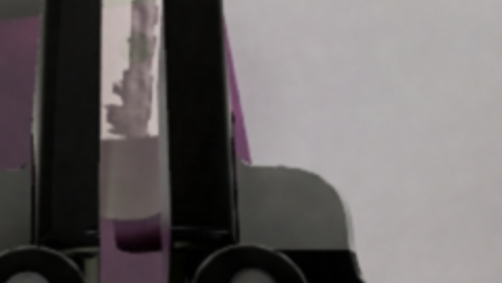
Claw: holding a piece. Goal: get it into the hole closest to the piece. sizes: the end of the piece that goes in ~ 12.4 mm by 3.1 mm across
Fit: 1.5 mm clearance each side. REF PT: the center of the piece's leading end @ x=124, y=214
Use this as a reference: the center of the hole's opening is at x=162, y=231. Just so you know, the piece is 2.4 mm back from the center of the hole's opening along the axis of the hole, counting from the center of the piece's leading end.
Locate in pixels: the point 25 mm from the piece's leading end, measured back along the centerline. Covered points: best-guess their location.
x=128, y=144
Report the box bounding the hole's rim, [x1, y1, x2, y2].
[113, 208, 210, 253]
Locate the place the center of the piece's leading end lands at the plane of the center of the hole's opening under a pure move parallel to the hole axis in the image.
x=124, y=218
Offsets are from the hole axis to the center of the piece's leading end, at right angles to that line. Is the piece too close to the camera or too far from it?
Too far
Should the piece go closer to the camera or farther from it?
Closer
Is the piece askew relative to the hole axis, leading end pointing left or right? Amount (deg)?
1° right
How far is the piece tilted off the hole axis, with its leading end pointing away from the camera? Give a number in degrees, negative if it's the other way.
-6
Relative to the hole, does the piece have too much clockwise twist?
Yes.
